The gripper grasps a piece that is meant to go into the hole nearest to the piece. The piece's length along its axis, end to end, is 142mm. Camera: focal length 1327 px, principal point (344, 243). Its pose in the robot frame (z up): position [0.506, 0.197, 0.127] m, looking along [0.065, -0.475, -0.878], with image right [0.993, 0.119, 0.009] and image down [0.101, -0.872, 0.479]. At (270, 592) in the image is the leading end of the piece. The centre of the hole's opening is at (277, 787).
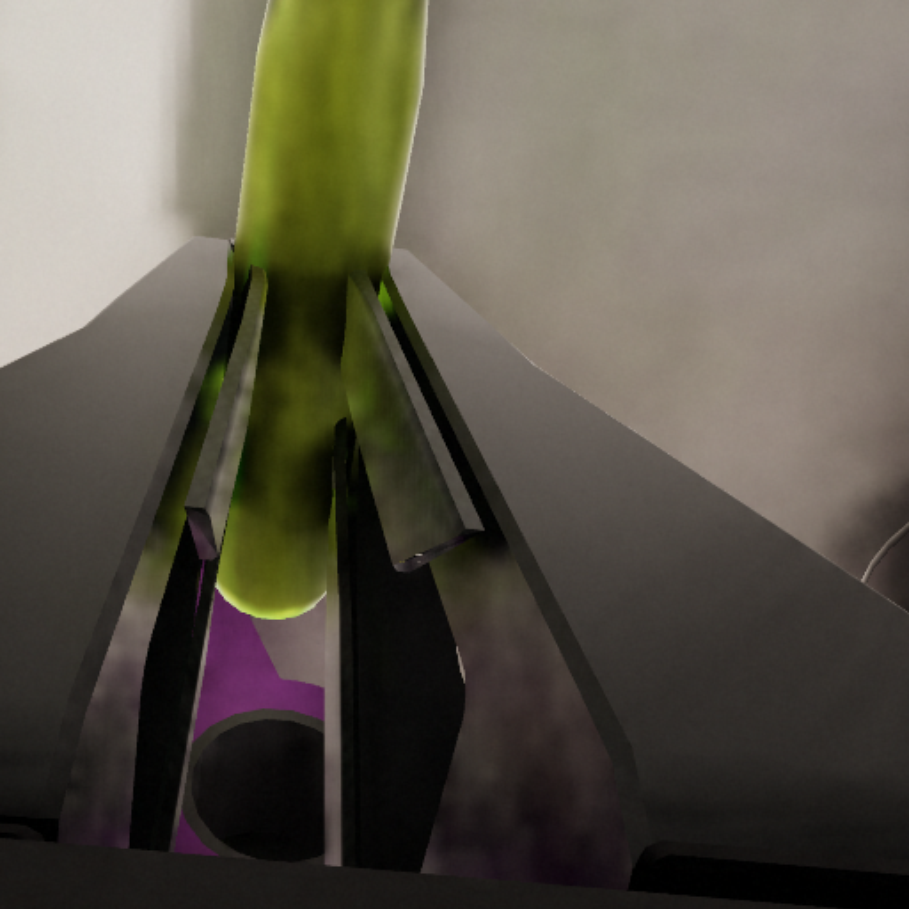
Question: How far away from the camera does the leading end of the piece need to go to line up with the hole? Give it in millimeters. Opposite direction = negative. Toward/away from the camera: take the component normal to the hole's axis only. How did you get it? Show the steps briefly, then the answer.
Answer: Leading end at (270, 592), hole at (277, 787)
Gap along the axis ≈ 18.1 mm
Pushed straight in, it lands at (253, 727)
Its miss has a component of 57.2 px away from the camera
Scale that way ≈ 8.33 px/mm
Offset = 57.2 / 8.33 = 6.9 mm
So: -6.9
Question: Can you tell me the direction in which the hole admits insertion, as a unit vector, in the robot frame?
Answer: [0.00, -1.00, 0.00]
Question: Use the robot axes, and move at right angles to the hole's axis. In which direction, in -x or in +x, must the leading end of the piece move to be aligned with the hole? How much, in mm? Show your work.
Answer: Move right ≈ 3.1 mm, along [1.00, 0.00, 0.06]
Move away from the camera ≈ -6.9 mm, along [0.06, 0.00, -1.00]
x: 3.1 × 1.0 + -6.9 × 0.06 = 2.7 mm
So: 2.7 mm +x
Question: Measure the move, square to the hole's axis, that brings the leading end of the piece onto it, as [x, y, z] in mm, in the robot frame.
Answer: [2.7, 0.0, 7.1]
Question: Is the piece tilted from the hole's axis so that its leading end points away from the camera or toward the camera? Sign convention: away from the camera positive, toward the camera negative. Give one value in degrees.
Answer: 0
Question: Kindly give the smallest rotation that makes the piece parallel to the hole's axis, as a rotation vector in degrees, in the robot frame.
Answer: [0, 0, 0]
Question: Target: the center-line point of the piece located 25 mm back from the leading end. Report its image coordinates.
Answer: (296, 374)
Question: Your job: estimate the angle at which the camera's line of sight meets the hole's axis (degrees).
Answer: 39
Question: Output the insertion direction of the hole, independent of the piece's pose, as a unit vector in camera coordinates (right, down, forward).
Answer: [-0.12, 0.87, 0.48]
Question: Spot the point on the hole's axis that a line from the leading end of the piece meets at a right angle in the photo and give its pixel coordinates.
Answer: (296, 651)
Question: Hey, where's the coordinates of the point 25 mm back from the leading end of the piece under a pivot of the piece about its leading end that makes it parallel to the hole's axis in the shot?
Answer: (297, 373)
